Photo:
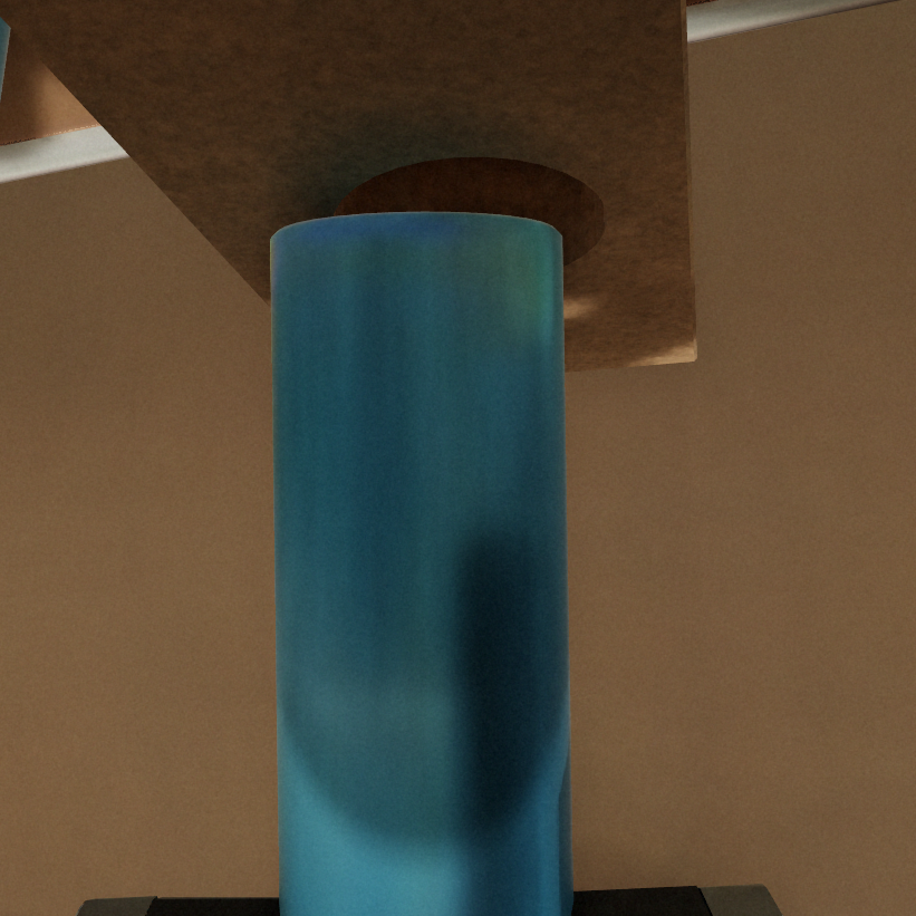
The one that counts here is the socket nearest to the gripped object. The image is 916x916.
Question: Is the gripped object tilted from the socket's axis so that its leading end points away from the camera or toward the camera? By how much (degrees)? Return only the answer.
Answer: Toward, 19.1 degrees

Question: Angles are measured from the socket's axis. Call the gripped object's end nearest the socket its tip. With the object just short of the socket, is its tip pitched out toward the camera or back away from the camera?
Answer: Out toward the camera

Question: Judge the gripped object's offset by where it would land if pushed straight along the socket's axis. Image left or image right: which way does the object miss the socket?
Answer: Image left

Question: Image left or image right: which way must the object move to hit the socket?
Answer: Image right

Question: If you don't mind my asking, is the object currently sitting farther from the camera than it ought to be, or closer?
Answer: closer

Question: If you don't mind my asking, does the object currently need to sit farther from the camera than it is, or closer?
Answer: farther
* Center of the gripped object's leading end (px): (416, 233)
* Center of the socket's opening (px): (469, 228)
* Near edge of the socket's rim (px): (472, 156)
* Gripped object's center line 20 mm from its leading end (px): (420, 513)
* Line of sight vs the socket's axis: 62.6 degrees
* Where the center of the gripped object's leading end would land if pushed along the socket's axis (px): (416, 186)
